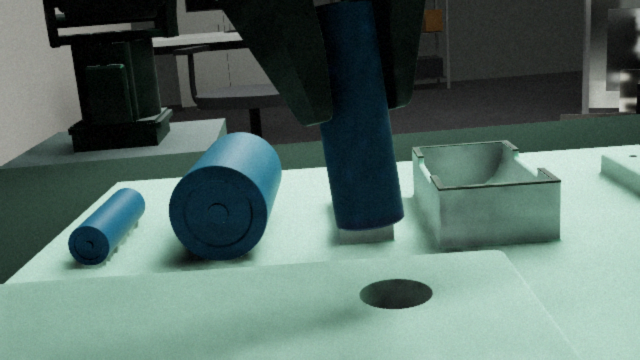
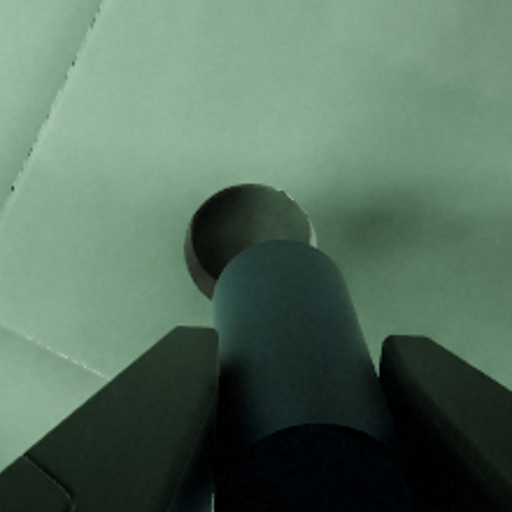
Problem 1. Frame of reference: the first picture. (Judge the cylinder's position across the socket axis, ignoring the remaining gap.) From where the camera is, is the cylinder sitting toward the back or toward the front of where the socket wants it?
back
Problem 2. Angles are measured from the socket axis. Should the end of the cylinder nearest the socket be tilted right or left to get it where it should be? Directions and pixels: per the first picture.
left
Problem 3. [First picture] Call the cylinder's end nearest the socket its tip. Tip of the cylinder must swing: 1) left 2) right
1
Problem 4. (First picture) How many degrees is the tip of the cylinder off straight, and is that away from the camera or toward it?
5°, toward the camera
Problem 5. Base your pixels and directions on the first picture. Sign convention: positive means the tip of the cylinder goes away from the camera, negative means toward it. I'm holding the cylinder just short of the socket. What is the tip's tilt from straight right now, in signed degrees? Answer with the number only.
-5
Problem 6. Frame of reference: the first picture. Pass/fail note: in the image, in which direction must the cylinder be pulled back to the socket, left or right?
Right
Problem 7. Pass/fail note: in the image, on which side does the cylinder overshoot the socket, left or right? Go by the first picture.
Left
